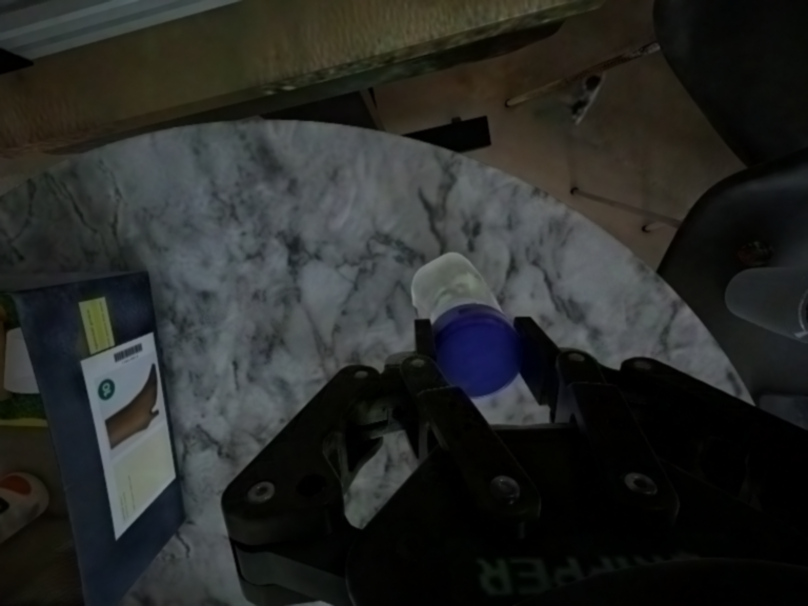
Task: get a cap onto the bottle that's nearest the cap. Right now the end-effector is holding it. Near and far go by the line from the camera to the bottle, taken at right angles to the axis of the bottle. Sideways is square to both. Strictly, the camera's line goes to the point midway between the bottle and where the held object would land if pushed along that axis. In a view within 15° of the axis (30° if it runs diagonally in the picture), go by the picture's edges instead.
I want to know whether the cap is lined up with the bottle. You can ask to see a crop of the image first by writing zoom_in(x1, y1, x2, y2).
zoom_in(400, 270, 560, 430)
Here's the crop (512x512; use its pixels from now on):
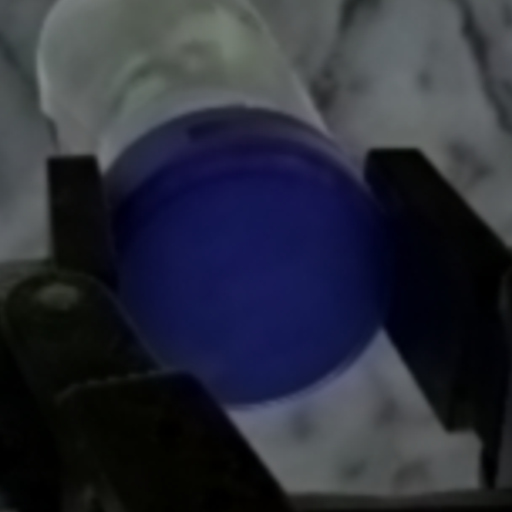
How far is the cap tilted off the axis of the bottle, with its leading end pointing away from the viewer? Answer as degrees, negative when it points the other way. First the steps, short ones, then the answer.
Leading end at (224, 231)
10 mm back along its center line: (236, 266)
If it were straight, that would be at (232, 253)
The difference has a component of 13.6 px away from the viewer
At about 7.14 px/mm, that's 13.6 / 7.14 = 1.9 mm
Its rear end leans asin(1.9 / 10) = 11° that way, so its leading end points toward the viewer
Final answer: -11
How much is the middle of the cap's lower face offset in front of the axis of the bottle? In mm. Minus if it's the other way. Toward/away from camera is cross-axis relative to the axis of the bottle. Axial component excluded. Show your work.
Leading end at (224, 231), bottle at (211, 201)
Gap along the axis ≈ 34.6 mm
Pushed straight on, it lands at (201, 171)
Its miss has a component of 31.6 px toward the viewer
Scale that way ≈ 5.68 px/mm
Offset = 31.6 / 5.68 = 5.6 mm
Final answer: 5.6
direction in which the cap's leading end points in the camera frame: [-0.01, -0.37, 0.93]
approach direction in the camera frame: [0.06, -0.19, 0.98]
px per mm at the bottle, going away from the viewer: 5.7
